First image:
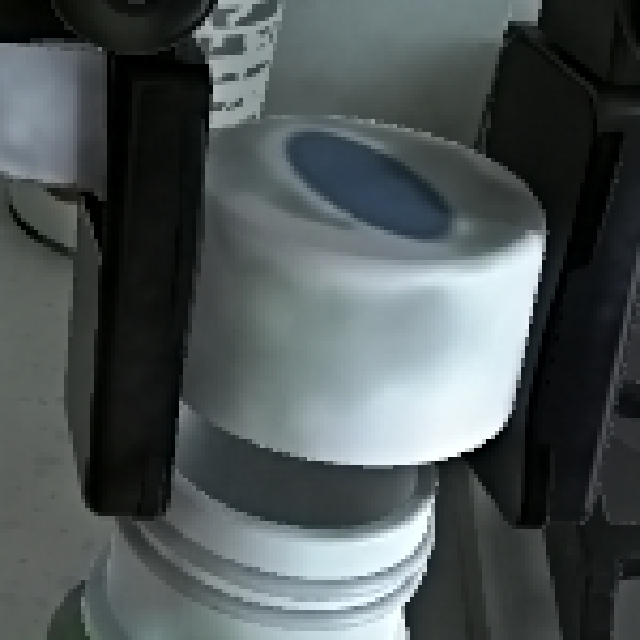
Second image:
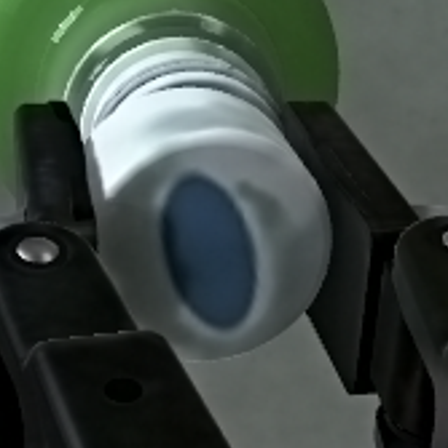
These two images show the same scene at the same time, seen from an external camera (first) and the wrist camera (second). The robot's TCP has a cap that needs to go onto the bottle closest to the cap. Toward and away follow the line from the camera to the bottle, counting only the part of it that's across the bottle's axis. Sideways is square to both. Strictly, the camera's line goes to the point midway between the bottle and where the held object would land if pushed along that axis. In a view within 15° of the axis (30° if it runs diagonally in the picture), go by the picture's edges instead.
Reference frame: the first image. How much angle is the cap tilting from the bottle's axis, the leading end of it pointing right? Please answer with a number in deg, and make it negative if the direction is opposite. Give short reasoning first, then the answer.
Leading end at [335, 369]
10 mm back along its center line: [353, 261]
If it were straight, that would be at [360, 265]
The difference has a component of 8.0 px left
At about 12.43 px/mm, that's 8.0 / 12.43 = 0.6 mm
Its rear end leans asin(0.6 / 10) = 3° that way, so its leading end points right
=> 3
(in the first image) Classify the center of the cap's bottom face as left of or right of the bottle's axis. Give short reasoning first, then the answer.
Leading end at [335, 369], bottle at [289, 443]
Gap along the axis ≈ 6.7 mm
Pushed straight on, it lands at [318, 435]
Its miss has a component of 26.5 px right
Scale that way ≈ 11.91 px/mm
Offset = 26.5 / 11.91 = 2.2 mm
=> right
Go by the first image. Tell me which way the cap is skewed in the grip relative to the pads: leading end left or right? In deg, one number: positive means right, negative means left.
0
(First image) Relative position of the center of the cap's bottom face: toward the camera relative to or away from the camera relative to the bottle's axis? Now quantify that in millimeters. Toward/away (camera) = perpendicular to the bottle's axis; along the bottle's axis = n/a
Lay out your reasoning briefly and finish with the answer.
The first image: leading end at [335, 369], bottle at [289, 443]
The second image: leading end at [182, 197], bottle at [196, 171]
Let g be the gap along the axis, d the offset away from the first image's camera, and s the offset to the right in the first image
s ≈ 2.2 mm
In the first image it looks 6.8 mm out along the axis: 0.83 g + 0.55 d = 6.8
In the second image it looks -3.1 mm across the axis (right is positive): -0.71 d - 0.71 s = -3.1
Solving: g = 6.8 mm, d = 2.2 mm
=> away, 2.2 mm
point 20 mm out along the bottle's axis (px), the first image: [339, 236]
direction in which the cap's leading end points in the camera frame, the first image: [-0.15, 0.89, 0.44]
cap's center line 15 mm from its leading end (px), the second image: [206, 246]
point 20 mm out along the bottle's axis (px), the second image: [222, 222]
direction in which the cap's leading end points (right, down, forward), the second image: [-0.07, -0.30, 0.95]
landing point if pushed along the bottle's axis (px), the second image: [175, 181]
